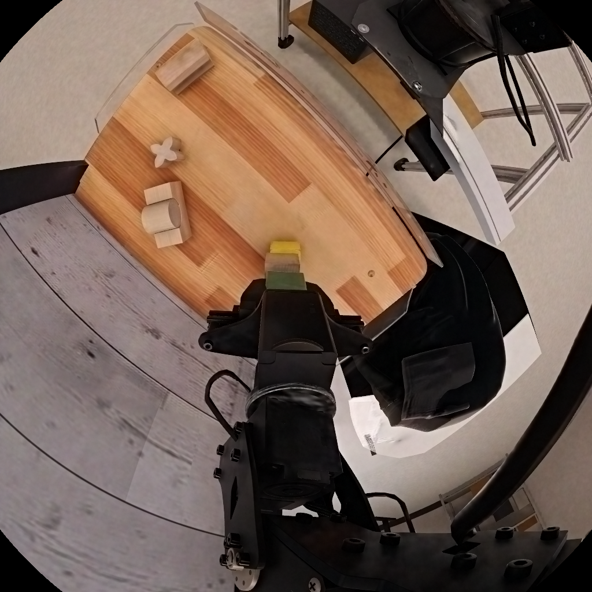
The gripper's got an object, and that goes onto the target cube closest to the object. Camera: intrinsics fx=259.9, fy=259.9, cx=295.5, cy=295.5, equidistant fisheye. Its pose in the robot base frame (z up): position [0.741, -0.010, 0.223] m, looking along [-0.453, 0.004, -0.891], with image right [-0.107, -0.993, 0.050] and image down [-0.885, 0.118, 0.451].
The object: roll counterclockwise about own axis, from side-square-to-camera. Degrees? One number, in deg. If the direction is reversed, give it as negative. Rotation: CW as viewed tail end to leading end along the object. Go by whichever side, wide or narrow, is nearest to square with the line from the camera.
-6
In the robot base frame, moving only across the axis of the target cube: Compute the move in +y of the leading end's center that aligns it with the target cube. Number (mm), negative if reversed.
+1.9
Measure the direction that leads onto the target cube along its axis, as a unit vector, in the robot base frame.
[0.00, 0.00, -1.00]
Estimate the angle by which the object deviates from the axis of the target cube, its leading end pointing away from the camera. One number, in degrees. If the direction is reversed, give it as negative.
-5
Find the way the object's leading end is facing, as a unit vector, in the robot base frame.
[0.09, 0.00, -1.00]
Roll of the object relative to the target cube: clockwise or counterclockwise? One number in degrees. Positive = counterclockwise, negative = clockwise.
-1
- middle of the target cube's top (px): (281, 279)
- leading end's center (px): (284, 287)
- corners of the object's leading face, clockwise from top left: (266, 270), (304, 272), (300, 303), (265, 301)
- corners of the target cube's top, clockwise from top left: (264, 262), (300, 264), (298, 295), (264, 294)
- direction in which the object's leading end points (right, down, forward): [-0.06, -0.53, 0.85]
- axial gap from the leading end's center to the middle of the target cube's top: 16.4 mm
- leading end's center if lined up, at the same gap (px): (281, 287)
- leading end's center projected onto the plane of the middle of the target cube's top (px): (283, 279)
